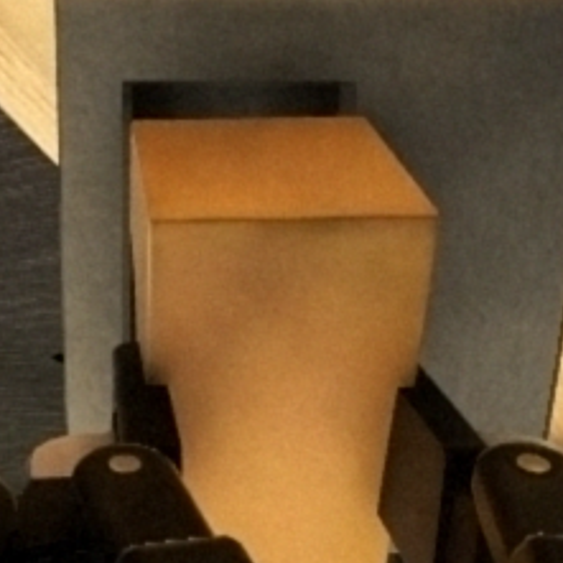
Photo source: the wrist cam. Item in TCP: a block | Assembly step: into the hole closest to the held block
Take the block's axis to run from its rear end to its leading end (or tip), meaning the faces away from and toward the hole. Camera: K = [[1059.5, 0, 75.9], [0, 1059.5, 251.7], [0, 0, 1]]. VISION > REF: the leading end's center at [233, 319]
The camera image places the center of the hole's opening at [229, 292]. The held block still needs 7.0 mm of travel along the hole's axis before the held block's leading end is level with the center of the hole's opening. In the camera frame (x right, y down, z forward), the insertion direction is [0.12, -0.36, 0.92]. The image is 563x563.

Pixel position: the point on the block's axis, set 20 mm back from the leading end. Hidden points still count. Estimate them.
[252, 383]
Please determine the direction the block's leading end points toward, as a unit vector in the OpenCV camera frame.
[-0.02, -0.45, 0.89]
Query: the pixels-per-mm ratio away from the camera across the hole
5.1
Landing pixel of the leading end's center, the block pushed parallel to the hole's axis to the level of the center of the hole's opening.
[232, 302]
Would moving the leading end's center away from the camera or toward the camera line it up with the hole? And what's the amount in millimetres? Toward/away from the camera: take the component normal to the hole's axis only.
2.1 mm toward
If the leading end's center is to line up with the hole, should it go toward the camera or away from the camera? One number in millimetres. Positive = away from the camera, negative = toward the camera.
-2.1
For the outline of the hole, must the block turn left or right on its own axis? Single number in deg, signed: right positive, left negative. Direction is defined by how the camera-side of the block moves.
-1
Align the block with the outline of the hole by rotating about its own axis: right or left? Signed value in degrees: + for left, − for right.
+1
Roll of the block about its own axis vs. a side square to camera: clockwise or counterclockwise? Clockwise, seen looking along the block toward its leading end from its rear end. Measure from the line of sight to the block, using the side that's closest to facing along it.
Clockwise
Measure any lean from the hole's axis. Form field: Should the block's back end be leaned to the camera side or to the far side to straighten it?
The back end should be leaned 6° to the camera side.
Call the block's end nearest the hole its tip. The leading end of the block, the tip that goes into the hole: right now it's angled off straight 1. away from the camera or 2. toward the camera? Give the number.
2
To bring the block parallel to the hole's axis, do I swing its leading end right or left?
Right
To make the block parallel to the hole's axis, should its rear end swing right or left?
Left
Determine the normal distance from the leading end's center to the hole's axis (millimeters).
2.2
